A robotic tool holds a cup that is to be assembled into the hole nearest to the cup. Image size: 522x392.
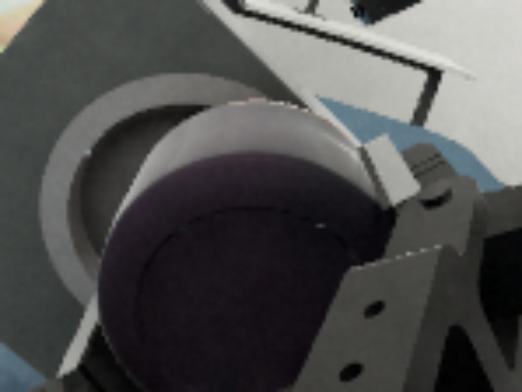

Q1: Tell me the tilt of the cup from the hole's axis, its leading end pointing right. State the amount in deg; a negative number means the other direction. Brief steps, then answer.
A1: Leading end at (258, 222)
30 mm back along its center line: (256, 283)
If it were straight, that would be at (255, 282)
The difference has a component of 0.6 px right
At about 5.3 px/mm, that's 0.6 / 5.3 = 0.1 mm
Its tail end leans asin(0.1 / 30) = 0° that way
Answer: 0

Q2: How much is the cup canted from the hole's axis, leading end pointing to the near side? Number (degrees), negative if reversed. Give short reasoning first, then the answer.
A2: If it were straight, the cup would be seen about 22° from end-on
It's seen about 22° from end-on
Its tail end leans 22 - 22 = 0°
Answer: 0

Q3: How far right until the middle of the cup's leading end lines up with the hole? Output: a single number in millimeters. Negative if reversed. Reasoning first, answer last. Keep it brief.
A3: Leading end at (258, 222), hole at (185, 223)
Gap along the axis ≈ 9.4 mm
Pushed straight in, it lands at (259, 208)
Its miss has a component of 69.2 px right
Scale that way ≈ 4.08 px/mm
Offset = 69.2 / 4.08 = 17.0 mm
Answer: -17.0

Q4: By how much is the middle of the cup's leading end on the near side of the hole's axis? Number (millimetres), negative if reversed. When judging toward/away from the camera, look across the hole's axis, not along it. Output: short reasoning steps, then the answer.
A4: Leading end at (258, 222), hole at (185, 223)
Gap along the axis ≈ 9.4 mm
Pushed straight in, it lands at (259, 208)
Its miss has a component of 29.0 px to the near side
Scale that way ≈ 3.79 px/mm
Offset = 29.0 / 3.79 = 7.7 mm
Answer: +7.7

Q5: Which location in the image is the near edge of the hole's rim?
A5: (207, 104)

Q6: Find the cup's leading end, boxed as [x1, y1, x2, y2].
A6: [135, 99, 380, 329]

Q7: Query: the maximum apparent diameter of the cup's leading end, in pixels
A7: 244 px

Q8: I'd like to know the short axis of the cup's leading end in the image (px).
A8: 228 px

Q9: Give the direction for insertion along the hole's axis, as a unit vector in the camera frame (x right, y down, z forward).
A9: [-0.03, -0.43, 0.90]

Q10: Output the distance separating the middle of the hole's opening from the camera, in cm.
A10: 16.1 cm
